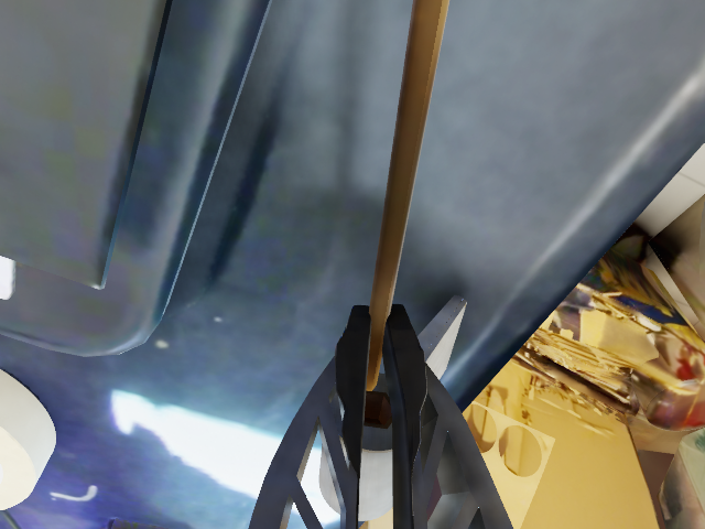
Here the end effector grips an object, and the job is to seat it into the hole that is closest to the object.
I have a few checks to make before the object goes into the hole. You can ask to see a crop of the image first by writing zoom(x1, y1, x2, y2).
zoom(270, 290, 440, 460)
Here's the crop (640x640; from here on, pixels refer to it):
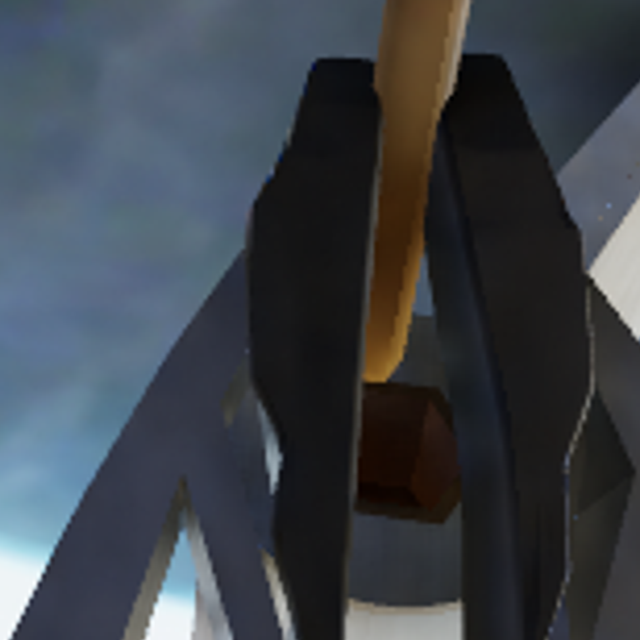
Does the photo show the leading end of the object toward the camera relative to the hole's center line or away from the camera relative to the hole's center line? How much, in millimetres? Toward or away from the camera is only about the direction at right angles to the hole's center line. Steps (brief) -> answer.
Leading end at [369, 354], hole at [391, 447]
Gap along the axis ≈ 2.8 mm
Pushed straight in, it lands at [364, 379]
Its miss has a component of 61.5 px away from the camera
Scale that way ≈ 11.55 px/mm
Offset = 61.5 / 11.55 = 5.3 mm
Answer: Away, 5.3 mm
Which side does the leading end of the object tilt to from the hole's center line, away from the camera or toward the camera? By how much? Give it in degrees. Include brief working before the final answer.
If it were straight, the object would be seen about 39° from end-on
It's seen about 32° from end-on
Its rear end leans 39 - 32 = 7° toward the camera, so its leading end points away from the camera
Answer: Away, 7 deg
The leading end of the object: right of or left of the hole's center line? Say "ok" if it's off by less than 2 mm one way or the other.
Left
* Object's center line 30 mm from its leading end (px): [413, 88]
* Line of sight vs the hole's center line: 37 deg
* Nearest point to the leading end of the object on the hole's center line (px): [396, 422]
